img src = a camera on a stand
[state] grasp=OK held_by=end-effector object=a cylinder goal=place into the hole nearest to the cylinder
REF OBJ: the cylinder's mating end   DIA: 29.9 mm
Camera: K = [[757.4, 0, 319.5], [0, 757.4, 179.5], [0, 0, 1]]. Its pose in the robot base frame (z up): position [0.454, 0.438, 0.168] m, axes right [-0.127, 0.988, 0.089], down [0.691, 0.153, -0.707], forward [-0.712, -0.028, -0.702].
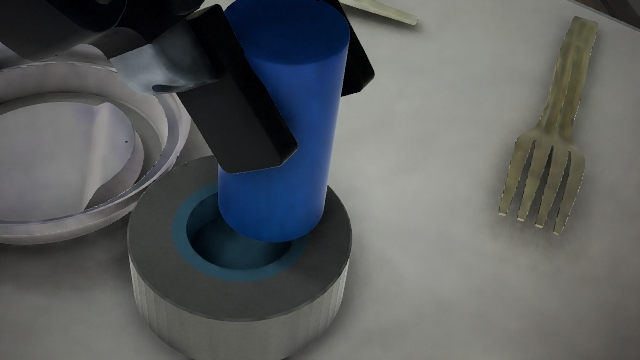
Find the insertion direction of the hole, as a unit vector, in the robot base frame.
[0.00, 0.00, -1.00]
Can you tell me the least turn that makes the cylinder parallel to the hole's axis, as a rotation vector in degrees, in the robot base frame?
[1, 0, 0]
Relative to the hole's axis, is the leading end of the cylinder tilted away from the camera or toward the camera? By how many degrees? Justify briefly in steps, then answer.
Leading end at (271, 202)
50 mm back along its center line: (284, 58)
If it were straight, that would be at (280, 57)
The difference has a component of 1.5 px toward the camera
At about 2.51 px/mm, that's 1.5 / 2.51 = 0.6 mm
Its top leans asin(0.6 / 50) = 1° that way, so its leading end points away from the camera
Answer: away, 1°
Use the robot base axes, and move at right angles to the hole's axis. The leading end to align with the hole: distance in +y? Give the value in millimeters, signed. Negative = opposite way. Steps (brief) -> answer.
Move right ≈ -8.0 mm, along [-0.15, 0.99, 0.00]
Move away from the camera ≈ -5.7 mm, along [-0.99, -0.15, 0.00]
y: -8.0 × 0.99 + -5.7 × -0.15 = -7.1 mm
Answer: -7.1
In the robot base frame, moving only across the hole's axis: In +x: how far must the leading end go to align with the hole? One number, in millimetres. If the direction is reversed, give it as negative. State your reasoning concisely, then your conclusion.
Move right ≈ -8.0 mm, along [-0.15, 0.99, 0.00]
Move away from the camera ≈ -5.7 mm, along [-0.99, -0.15, 0.00]
x: -8.0 × -0.15 + -5.7 × -0.99 = 6.8 mm
Answer: 6.8
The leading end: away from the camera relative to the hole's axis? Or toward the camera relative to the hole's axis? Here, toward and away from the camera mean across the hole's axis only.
away
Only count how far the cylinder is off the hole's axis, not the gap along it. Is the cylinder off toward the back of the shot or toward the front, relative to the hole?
Toward the back
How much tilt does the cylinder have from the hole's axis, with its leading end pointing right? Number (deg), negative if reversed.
-1
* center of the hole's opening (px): (241, 227)
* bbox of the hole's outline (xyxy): [186, 188, 295, 269]
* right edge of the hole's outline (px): (296, 229)
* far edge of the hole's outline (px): (244, 188)
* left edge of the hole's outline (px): (186, 224)
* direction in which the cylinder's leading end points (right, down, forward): [-0.11, 0.70, 0.71]
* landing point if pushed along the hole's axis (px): (270, 213)
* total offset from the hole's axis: 9.8 mm
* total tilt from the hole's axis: 1°
